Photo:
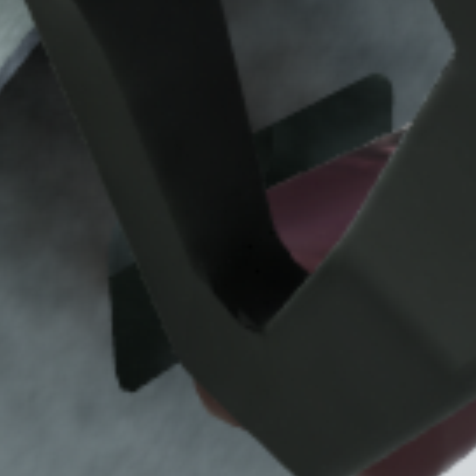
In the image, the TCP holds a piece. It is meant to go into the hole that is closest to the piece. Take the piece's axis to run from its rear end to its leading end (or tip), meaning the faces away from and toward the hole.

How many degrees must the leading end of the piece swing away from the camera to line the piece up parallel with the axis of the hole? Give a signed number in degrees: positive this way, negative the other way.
-7

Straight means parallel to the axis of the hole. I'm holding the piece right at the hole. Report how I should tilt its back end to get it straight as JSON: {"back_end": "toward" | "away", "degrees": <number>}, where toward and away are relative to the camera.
{"back_end": "away", "degrees": 7}

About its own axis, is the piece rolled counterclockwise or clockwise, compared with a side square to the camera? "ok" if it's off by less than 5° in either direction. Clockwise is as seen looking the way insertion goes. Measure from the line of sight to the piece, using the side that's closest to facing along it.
counterclockwise

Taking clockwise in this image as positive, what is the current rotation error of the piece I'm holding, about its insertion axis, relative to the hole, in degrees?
+2°

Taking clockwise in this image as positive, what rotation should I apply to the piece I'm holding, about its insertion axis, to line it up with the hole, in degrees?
-2°

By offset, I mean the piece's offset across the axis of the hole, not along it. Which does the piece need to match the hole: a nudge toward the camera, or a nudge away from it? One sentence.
It needs a nudge toward the camera.

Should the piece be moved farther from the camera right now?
No

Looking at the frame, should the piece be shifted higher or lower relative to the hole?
Higher

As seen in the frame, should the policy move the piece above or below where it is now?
Above
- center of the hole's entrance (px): (263, 219)
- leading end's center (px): (311, 247)
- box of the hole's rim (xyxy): [104, 53, 394, 404]
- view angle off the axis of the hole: 56°
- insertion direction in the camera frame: [-0.72, -0.30, 0.63]
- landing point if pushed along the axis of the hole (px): (273, 232)
